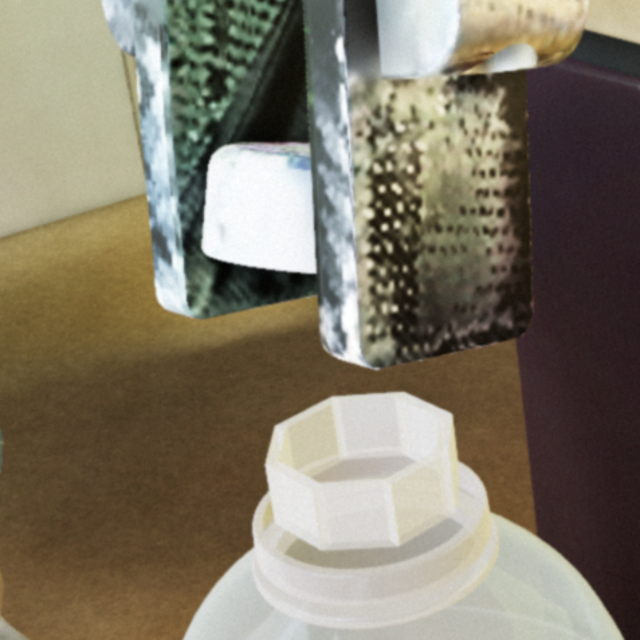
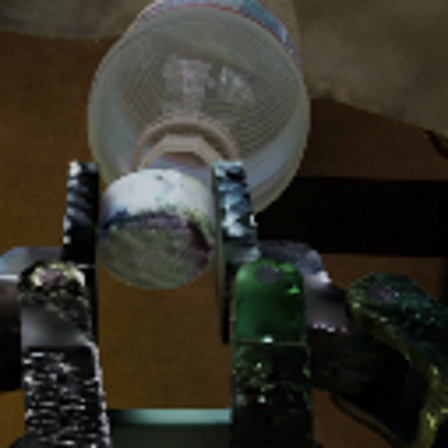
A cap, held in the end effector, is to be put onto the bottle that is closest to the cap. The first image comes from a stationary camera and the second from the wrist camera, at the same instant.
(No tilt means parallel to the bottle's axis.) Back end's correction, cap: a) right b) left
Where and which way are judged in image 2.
b
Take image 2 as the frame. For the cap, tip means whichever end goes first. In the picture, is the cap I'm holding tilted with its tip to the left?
Yes
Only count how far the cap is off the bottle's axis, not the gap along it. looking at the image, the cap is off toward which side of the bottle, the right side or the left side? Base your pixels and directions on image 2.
the left side
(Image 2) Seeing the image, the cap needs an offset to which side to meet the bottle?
The right
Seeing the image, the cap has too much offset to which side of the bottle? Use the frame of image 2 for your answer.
The left
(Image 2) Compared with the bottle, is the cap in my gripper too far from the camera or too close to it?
It's too close to the camera.
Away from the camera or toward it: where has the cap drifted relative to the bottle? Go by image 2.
Toward it
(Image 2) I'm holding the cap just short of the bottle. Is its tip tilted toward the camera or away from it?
Toward the camera.
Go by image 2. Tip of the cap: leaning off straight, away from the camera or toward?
Toward
